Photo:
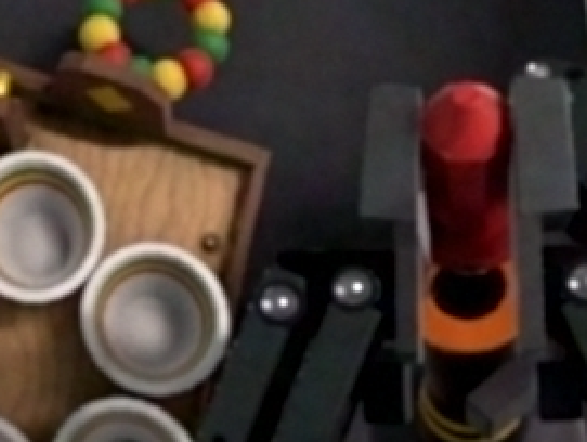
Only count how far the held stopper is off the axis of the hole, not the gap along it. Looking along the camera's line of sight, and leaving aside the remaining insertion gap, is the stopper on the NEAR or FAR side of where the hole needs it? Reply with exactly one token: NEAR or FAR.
FAR
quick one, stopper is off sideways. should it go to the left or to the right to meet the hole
to the left
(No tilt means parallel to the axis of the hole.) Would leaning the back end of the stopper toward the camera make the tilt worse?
Yes
